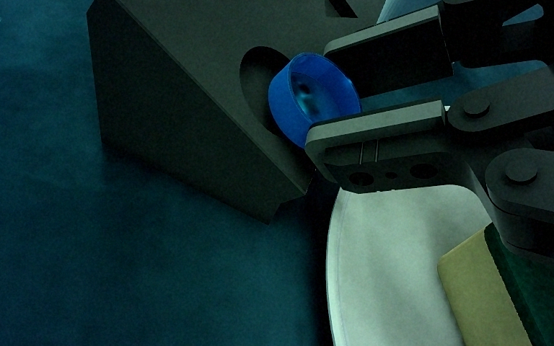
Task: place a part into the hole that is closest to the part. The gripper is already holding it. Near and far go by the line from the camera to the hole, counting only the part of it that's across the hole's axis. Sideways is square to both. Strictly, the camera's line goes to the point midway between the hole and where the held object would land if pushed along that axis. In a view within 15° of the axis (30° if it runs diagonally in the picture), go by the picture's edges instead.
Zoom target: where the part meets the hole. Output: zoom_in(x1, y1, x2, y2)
zoom_in(190, 10, 440, 260)
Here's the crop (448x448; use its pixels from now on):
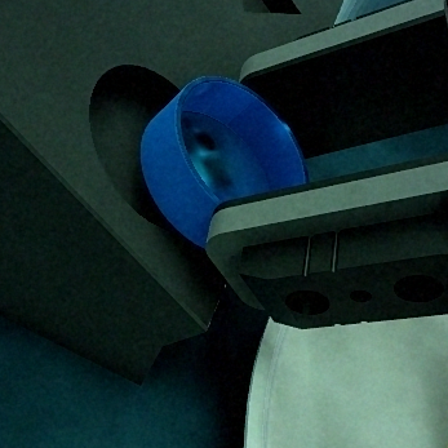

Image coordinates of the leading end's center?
x=208, y=180

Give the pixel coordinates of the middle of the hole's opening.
x=161, y=147

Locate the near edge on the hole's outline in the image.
x=107, y=175

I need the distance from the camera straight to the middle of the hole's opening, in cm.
13.1 cm

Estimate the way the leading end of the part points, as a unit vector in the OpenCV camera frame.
[-0.56, 0.36, 0.75]

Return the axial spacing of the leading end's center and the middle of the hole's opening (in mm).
3.7

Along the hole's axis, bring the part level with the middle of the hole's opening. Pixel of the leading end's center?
x=194, y=188

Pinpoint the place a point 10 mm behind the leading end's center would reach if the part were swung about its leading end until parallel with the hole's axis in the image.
x=250, y=158

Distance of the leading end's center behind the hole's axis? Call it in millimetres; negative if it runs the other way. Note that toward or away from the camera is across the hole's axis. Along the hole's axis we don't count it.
+2.8

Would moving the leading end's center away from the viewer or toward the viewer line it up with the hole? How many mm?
2.8 mm toward

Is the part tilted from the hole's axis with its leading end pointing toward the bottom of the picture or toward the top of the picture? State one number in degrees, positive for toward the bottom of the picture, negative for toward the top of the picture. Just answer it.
+8

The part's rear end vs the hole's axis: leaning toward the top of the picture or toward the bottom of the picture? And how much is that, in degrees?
8° up

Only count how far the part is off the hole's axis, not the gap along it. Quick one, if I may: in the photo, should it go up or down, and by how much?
Up, 9.4 mm

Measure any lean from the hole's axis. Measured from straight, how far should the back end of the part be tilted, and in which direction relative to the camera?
4°, away from the camera

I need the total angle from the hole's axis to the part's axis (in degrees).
9
